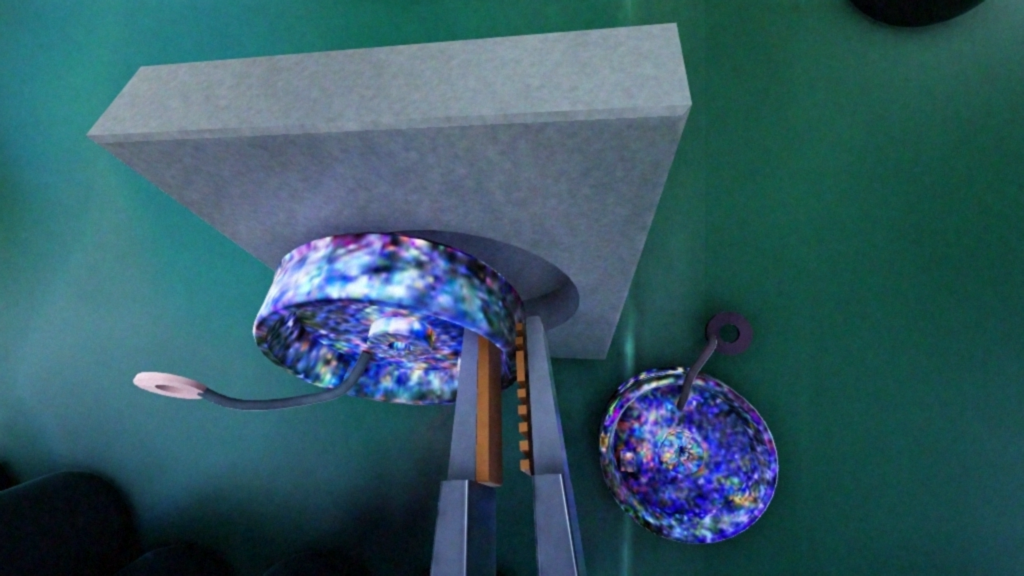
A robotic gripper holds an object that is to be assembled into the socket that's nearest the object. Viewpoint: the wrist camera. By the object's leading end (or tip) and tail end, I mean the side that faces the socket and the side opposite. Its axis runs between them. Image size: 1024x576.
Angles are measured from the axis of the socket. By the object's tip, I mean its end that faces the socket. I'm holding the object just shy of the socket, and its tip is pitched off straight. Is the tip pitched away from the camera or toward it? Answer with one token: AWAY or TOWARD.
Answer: AWAY
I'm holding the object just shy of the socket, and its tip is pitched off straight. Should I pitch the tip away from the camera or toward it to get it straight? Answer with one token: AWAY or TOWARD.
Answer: TOWARD
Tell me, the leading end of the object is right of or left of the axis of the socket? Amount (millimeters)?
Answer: left, 16 mm
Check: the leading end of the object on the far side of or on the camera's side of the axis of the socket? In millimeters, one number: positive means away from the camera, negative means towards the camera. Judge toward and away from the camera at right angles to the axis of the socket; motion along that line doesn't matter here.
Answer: -1
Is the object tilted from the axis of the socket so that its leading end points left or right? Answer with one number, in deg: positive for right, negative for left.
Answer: -1
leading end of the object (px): (408, 307)
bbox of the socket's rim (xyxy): [333, 230, 579, 338]
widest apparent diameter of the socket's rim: 248 px
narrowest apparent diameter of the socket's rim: 102 px
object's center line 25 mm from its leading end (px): (392, 382)
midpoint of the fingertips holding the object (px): (507, 335)
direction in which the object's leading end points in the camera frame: [0.03, -0.82, 0.57]
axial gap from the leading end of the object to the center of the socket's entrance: 6 mm
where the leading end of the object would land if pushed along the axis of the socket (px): (412, 289)
